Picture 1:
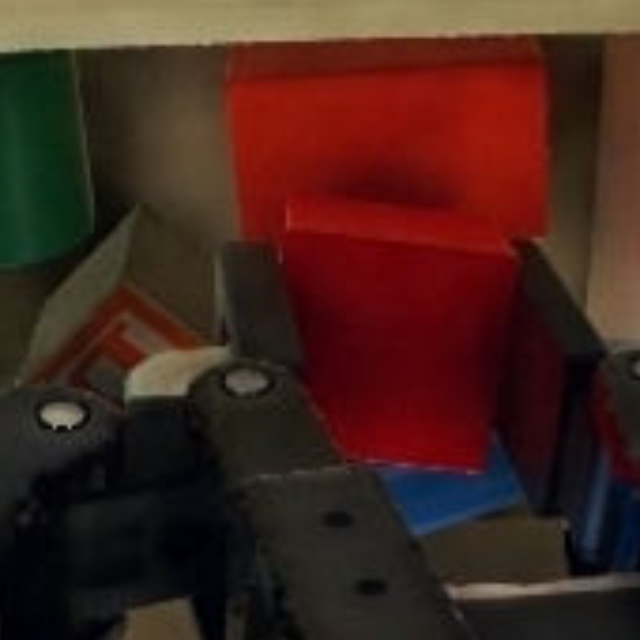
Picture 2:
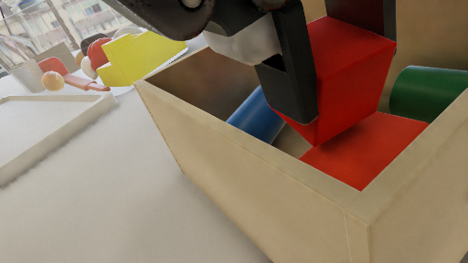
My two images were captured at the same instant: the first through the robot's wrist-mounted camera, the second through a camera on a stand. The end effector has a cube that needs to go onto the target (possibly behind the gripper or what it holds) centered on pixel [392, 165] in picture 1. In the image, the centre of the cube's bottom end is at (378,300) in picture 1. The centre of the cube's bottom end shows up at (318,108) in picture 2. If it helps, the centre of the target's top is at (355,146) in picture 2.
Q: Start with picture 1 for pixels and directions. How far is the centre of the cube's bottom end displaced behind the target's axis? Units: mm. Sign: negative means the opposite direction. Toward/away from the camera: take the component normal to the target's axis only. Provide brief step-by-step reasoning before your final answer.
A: Picture 1: leading end at (378,300), target at (392,165)
Picture 2: leading end at (318,108), target at (355,146)
Let g be the gap along the axis, d the offset away from picture 1's camera, and s the offset to the right in picture 1
s ≈ -4.3 mm
In picture 1 it looks 19.2 mm out along the axis: 0.41 g + 0.91 d + 0.02 s = 19.2
In picture 2 it looks 15.7 mm out along the axis: 0.77 g + 0.34 d - 0.54 s = 15.7
Solving: g = 10.0 mm, d = 16.7 mm
=> 16.7
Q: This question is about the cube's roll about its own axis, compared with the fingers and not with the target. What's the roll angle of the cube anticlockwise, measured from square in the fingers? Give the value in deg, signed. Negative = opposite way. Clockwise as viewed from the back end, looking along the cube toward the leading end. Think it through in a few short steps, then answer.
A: Across its leading end, its midline runs from (278,287) to (478,312)
Square in the fingers, that would run from (277,297) to (479,302)
So it's rolled about 6° clockwise
=> -6
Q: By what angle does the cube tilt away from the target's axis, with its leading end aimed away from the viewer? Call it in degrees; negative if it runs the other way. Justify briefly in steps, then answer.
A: If it were straight, the cube would be seen about 30° from end-on
It's seen about 14° from end-on
Its back end leans 30 - 14 = 16° toward the viewer, so its leading end points away from the viewer
=> 16
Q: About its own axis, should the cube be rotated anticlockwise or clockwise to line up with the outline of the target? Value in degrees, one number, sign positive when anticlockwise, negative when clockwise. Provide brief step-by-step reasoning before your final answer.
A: Across its leading end, its midline runs from (278,287) to (478,312)
Matched to the target, that would run from (277,307) to (479,292)
So it's rolled about 12° clockwise
=> 12
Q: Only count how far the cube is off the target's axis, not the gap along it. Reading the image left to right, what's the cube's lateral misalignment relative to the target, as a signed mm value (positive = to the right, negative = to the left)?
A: -4.3 mm
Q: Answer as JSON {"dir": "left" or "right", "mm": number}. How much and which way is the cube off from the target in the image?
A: {"dir": "left", "mm": 4.3}
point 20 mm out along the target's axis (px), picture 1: (401,227)
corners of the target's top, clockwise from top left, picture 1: (222,85), (548,60), (549,241), (242,263)
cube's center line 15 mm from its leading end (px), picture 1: (383,327)
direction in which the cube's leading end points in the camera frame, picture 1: [0.12, -0.12, 0.98]
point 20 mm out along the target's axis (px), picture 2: (350,99)
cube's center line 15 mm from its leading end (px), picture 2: (322,77)
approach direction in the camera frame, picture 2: [0.30, 0.80, 0.52]
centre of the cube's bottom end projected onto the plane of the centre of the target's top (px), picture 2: (322,129)
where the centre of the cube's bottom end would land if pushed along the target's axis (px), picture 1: (375,267)
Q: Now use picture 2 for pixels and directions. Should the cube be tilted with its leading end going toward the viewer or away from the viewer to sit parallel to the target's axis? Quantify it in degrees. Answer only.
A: 11° toward
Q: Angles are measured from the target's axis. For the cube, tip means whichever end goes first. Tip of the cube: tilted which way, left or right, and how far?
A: 12° to the left
